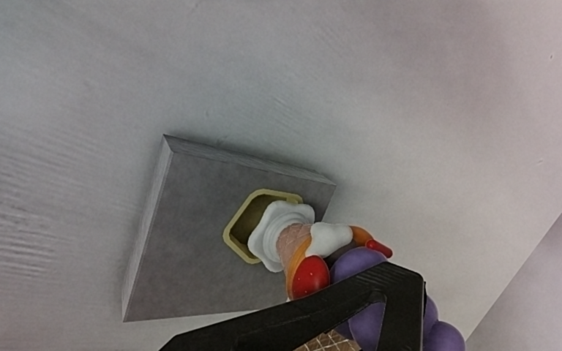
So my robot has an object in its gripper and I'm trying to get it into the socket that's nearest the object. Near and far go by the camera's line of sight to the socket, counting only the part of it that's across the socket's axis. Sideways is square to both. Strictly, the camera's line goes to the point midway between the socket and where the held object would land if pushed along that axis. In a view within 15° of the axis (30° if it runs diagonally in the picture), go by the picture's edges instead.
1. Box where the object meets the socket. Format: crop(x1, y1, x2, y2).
crop(190, 61, 480, 351)
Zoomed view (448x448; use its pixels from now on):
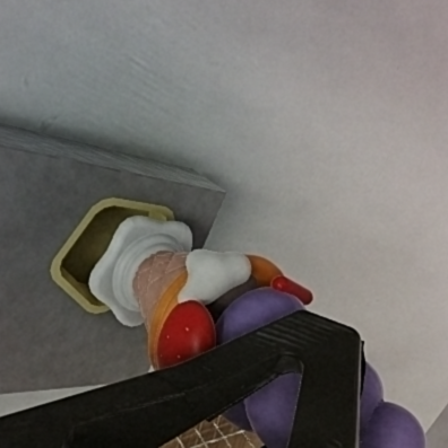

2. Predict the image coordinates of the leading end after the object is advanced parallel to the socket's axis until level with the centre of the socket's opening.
(134, 256)

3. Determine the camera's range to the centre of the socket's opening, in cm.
17.1 cm

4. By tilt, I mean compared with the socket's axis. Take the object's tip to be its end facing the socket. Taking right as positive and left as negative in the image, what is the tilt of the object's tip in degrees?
-8°

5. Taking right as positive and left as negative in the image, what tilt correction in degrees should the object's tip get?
8°

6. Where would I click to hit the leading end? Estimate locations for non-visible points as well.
(143, 267)

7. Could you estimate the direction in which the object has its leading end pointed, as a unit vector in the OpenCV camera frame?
[-0.51, -0.22, 0.83]

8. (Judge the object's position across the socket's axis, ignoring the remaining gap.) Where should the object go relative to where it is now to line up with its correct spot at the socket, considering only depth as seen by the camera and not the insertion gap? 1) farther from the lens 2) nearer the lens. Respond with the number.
2

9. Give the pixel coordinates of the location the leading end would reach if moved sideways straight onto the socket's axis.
(127, 267)

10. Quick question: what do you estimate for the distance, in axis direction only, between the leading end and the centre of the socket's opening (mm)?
7.5 mm

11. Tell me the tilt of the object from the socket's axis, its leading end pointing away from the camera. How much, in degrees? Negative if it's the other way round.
6

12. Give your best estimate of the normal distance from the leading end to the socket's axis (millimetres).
6.7 mm
